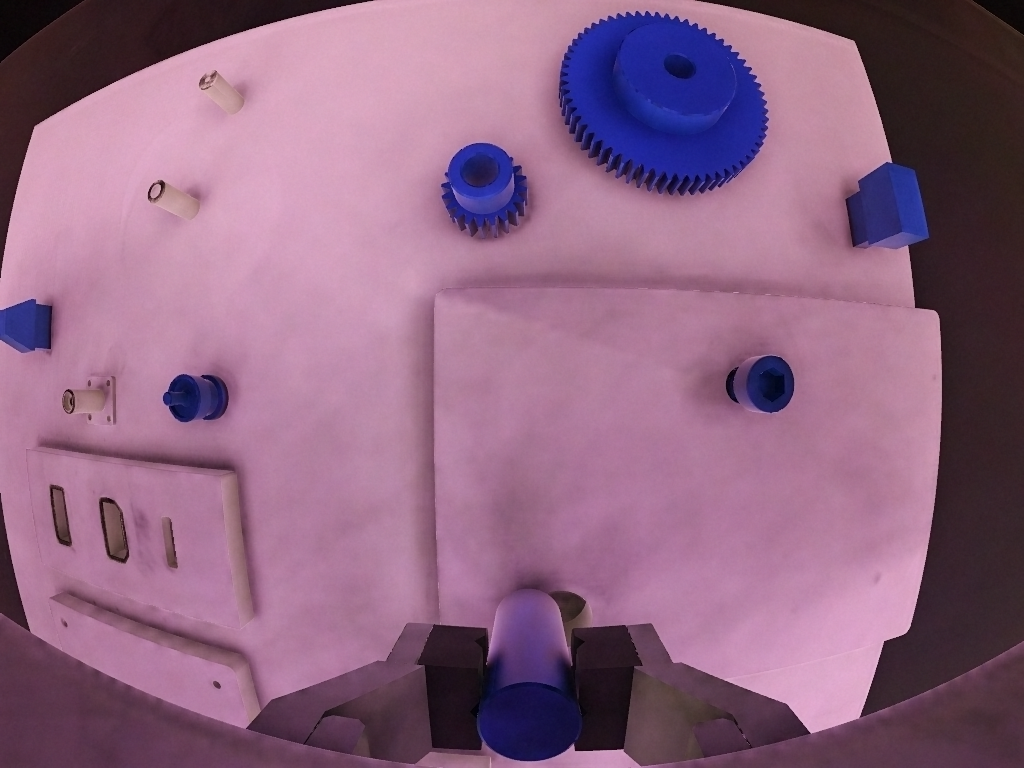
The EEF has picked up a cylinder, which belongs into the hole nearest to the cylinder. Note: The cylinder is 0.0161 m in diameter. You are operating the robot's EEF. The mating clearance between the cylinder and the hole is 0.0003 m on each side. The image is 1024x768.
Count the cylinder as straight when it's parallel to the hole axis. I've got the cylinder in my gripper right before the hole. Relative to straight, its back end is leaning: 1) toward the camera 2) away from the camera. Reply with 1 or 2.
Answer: 1
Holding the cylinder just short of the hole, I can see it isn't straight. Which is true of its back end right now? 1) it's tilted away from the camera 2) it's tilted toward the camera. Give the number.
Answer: 2
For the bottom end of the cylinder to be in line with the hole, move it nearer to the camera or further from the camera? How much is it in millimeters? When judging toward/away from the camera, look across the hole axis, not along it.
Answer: 2 mm further
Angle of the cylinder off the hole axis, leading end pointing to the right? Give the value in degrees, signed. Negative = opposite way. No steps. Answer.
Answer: -0.8
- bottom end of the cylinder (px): (528, 617)
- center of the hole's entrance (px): (559, 620)
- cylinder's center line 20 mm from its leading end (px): (528, 650)
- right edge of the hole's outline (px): (592, 617)
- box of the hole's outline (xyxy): [525, 591, 592, 648]
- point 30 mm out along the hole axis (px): (567, 689)
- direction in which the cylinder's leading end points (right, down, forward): [0.03, 0.12, 0.99]
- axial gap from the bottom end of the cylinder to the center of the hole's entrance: 1 mm
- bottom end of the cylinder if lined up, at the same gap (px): (559, 623)
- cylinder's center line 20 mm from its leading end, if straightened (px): (527, 660)
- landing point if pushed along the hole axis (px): (528, 615)
